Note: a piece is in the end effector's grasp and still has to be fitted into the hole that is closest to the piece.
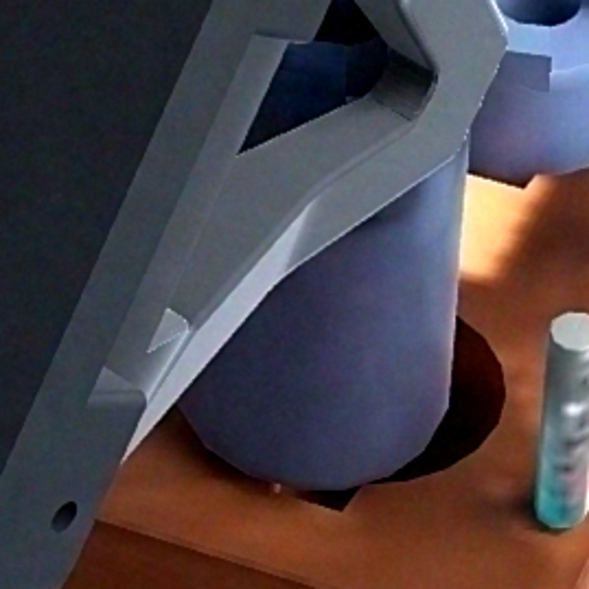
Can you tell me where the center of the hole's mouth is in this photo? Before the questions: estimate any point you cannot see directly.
(367,399)
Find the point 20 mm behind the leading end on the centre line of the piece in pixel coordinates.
(317,257)
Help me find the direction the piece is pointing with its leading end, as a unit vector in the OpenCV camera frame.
[-0.06, 0.77, 0.63]
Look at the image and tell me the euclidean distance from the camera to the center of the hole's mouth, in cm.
34.3 cm
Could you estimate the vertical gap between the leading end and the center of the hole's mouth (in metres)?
0.0017
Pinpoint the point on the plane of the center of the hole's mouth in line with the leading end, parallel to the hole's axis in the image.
(311,411)
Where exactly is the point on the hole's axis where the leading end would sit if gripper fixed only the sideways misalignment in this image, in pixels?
(367,387)
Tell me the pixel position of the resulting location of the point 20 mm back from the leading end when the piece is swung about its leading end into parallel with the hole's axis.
(312,260)
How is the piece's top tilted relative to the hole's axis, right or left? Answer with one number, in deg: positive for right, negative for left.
1
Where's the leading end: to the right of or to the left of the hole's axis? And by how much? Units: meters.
0.0060 m left
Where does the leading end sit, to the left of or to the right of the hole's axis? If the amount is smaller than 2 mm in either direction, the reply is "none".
left
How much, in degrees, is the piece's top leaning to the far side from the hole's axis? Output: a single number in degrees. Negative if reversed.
1
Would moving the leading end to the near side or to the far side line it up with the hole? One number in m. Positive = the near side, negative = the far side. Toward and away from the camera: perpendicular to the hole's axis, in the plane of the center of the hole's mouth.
-0.0019
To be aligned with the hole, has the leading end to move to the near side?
no
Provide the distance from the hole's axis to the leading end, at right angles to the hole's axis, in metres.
0.0063
